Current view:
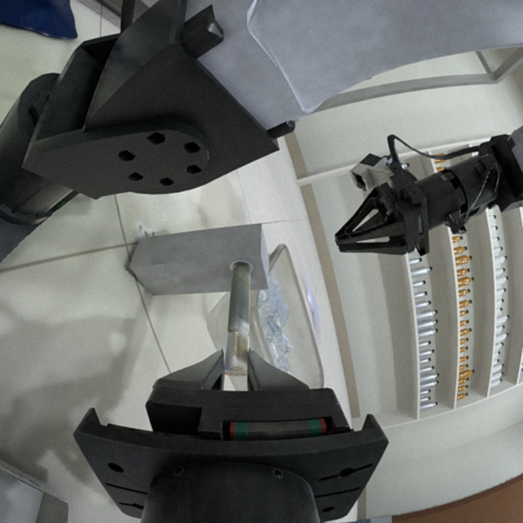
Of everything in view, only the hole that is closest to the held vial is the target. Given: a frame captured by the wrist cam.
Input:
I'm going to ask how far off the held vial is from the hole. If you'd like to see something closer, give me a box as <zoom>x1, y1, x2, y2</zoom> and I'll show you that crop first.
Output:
<zoom>180, 220, 280, 320</zoom>
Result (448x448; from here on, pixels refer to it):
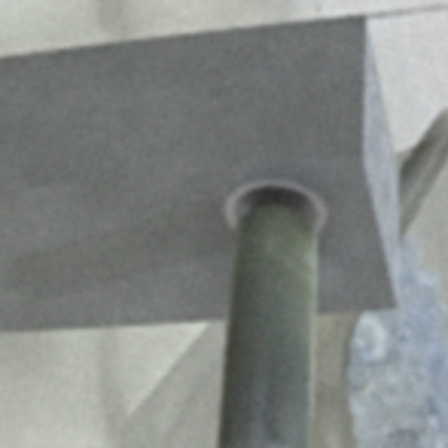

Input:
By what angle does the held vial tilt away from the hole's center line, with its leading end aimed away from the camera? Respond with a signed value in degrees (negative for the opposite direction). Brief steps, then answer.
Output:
If it were straight, the held vial would be seen about 53° from end-on
It's seen about 51° from end-on
Its tail end leans 53 - 51 = 2° toward the camera, so its leading end points away from the camera
=> 2

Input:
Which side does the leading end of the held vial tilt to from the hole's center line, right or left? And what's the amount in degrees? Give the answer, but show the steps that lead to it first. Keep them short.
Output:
Leading end at (276, 228)
30 mm back along its center line: (267, 374)
If it were straight, that would be at (265, 377)
The difference has a component of 2.2 px right
At about 6.24 px/mm, that's 2.2 / 6.24 = 0.4 mm
Its tail end leans asin(0.4 / 30) = 1° that way, so its leading end points left
=> left, 1 deg
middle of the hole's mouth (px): (275, 213)
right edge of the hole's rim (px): (318, 216)
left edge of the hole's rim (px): (232, 209)
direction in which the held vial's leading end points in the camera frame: [0.00, -0.75, 0.66]
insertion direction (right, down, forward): [0.01, -0.77, 0.63]

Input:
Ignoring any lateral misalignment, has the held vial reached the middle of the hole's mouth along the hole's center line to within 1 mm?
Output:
no
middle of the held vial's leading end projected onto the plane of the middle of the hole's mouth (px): (277, 206)
